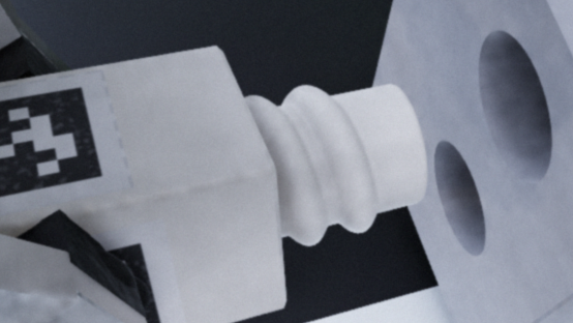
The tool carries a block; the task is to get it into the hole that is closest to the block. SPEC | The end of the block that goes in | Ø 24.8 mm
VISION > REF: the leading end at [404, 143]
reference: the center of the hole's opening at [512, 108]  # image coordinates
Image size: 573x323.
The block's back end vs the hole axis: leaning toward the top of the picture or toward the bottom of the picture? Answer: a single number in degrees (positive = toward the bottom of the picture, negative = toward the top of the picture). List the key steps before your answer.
Leading end at [404, 143]
50 mm back along its center line: [87, 215]
If it were straight, that would be at [94, 234]
The difference has a component of 19.2 px toward the top of the picture
At about 6.87 px/mm, that's 19.2 / 6.87 = 2.8 mm
Its back end leans asin(2.8 / 50) = 3° that way, so its leading end points toward the bottom of the picture
=> -3
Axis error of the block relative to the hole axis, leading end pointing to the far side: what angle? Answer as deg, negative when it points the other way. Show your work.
If it were straight, the block would be seen about 74° from end-on
It's seen about 71° from end-on
Its back end leans 74 - 71 = 3° to the near side, so its leading end points to the far side
=> 3
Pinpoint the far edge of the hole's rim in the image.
[485, 116]
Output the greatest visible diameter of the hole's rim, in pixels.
157
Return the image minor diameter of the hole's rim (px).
63
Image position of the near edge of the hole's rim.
[545, 98]
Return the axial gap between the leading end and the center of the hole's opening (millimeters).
20.1
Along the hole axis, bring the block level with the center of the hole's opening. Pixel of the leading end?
[512, 112]
